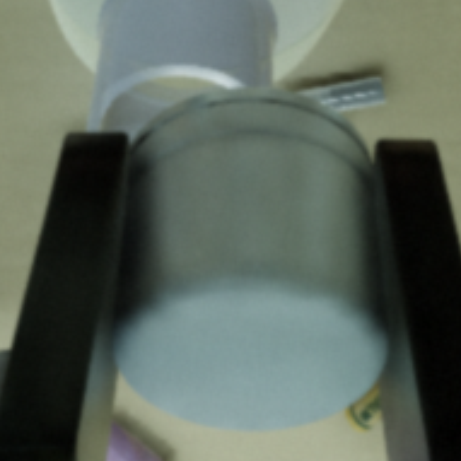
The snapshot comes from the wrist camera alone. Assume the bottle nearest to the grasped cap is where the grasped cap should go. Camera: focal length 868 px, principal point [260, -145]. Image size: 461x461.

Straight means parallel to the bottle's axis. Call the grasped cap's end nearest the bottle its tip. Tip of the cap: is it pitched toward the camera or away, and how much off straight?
Toward, 6.2°
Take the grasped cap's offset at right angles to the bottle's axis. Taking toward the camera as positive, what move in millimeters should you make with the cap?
1.3 mm
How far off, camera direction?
1.3 mm too far from the camera.
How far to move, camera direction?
1.3 mm toward the camera.
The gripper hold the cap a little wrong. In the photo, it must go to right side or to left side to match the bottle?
Left side
